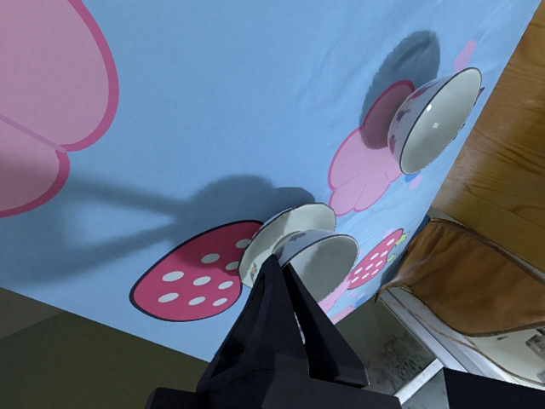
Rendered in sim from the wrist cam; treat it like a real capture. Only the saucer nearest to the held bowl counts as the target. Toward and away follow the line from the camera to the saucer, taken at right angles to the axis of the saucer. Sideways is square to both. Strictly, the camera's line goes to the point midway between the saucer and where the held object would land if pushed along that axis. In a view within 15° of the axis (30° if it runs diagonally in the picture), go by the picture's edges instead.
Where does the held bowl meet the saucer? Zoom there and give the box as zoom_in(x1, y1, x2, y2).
zoom_in(200, 150, 400, 350)
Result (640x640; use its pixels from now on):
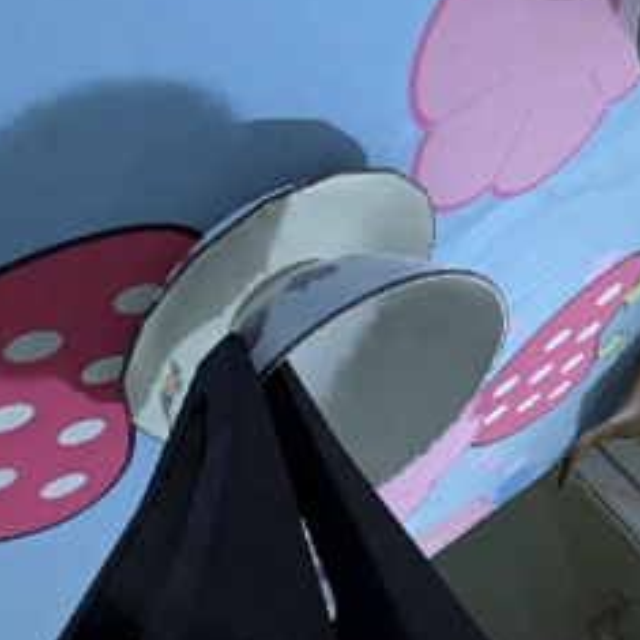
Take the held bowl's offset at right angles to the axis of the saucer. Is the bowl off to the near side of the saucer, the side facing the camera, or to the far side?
near
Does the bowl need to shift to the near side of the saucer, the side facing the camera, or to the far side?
far
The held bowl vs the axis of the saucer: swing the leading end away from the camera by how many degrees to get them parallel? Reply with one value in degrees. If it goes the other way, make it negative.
-5
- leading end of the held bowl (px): (289, 313)
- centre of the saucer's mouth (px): (293, 320)
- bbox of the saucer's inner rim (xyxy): [126, 176, 430, 440]
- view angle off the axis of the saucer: 62 degrees
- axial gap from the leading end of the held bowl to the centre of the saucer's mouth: 6 mm
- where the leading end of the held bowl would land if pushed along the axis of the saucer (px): (278, 298)
